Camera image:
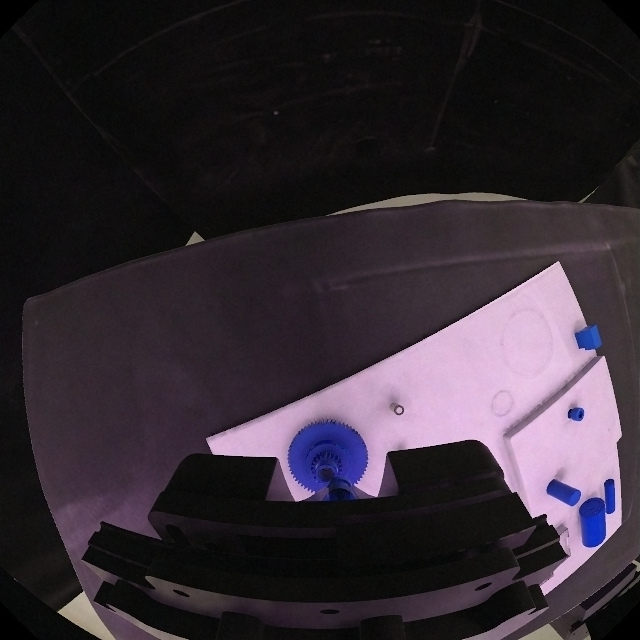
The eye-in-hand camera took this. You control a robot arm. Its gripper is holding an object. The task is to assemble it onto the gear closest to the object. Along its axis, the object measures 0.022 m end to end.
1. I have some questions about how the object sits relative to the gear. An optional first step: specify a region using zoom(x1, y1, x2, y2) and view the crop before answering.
zoom(280, 430, 380, 530)
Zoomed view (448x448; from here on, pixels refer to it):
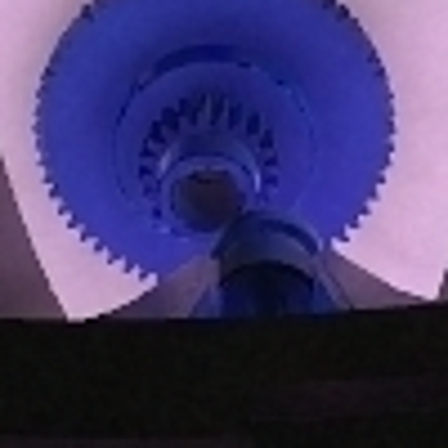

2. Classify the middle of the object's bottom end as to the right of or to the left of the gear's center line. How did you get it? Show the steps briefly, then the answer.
Leading end at (266, 255), gear at (206, 199)
Gap along the axis ≈ 26.0 mm
Pushed straight on, it lands at (262, 188)
Its miss has a component of 55.4 px to the right
Scale that way ≈ 6.82 px/mm
Offset = 55.4 / 6.82 = 8.1 mm
Final answer: Right

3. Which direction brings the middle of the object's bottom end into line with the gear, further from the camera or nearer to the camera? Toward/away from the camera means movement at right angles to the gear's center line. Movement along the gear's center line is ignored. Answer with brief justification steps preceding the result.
Leading end at (266, 255), gear at (206, 199)
Gap along the axis ≈ 26.0 mm
Pushed straight on, it lands at (262, 188)
Its miss has a component of 10.7 px nearer to the camera
Scale that way ≈ 6.09 px/mm
Offset = 10.7 / 6.09 = 1.8 mm
Final answer: Further
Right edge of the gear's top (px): (259, 199)
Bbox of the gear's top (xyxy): [155, 152, 258, 244]
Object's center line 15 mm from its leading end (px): (266, 309)
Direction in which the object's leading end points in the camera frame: [0.06, 0.10, 0.99]
